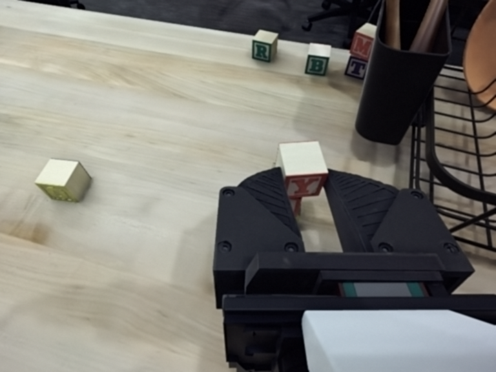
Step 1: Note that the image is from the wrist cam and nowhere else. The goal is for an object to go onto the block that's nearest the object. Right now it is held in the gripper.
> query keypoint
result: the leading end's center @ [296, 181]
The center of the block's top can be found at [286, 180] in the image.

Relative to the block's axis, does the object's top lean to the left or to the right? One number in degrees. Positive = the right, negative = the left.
+1
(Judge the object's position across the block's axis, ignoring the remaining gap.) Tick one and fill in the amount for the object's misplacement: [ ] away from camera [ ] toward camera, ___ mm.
Toward camera, 2.3 mm
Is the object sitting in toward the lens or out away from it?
in
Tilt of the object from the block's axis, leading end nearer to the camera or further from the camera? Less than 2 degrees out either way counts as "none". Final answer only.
none
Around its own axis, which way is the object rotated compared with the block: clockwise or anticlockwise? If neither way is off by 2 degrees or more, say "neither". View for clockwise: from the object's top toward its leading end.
Anticlockwise
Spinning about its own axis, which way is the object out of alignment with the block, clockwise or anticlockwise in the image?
It's out anticlockwise.
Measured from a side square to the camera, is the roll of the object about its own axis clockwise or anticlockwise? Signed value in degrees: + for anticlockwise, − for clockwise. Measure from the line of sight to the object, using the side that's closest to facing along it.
+24
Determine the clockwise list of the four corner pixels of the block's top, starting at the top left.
[272, 162], [307, 169], [301, 199], [264, 191]
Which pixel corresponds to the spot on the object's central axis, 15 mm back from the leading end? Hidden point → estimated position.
[299, 169]
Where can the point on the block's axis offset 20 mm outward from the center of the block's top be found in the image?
[289, 164]
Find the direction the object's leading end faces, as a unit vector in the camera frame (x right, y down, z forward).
[-0.02, 0.56, 0.83]
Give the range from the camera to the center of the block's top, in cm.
23.3 cm
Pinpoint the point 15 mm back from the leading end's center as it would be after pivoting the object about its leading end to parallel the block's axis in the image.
[298, 169]
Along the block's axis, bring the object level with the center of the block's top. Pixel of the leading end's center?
[295, 184]
